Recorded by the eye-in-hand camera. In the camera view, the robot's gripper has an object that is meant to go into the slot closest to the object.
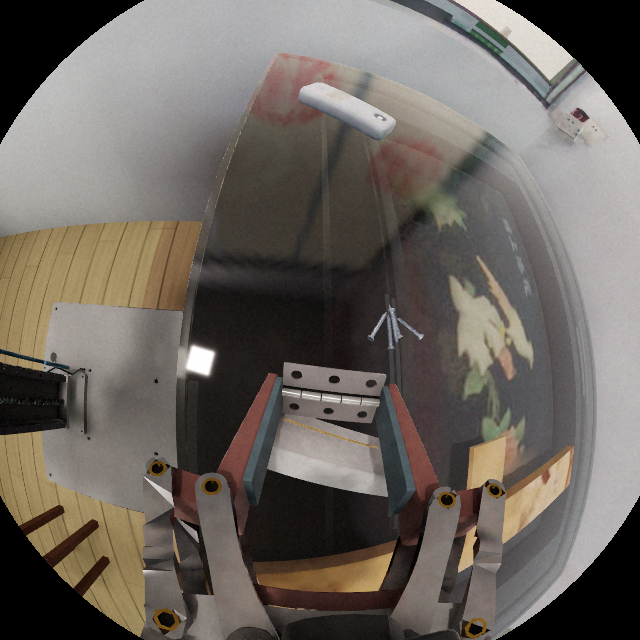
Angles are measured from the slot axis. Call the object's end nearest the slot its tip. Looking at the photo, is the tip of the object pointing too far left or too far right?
It's pointing too far right.

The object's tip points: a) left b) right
b

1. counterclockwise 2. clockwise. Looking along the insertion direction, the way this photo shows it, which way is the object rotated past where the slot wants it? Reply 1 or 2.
2

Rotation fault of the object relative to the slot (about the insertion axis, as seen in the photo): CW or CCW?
CW

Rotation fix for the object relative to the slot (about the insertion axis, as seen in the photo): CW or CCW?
CCW

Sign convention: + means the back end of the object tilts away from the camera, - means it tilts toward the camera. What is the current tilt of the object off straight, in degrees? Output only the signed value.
-16

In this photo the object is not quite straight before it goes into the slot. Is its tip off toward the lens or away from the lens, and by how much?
Away from the lens, 16°

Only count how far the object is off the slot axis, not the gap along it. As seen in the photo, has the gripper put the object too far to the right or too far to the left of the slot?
It has put it too far to the left.
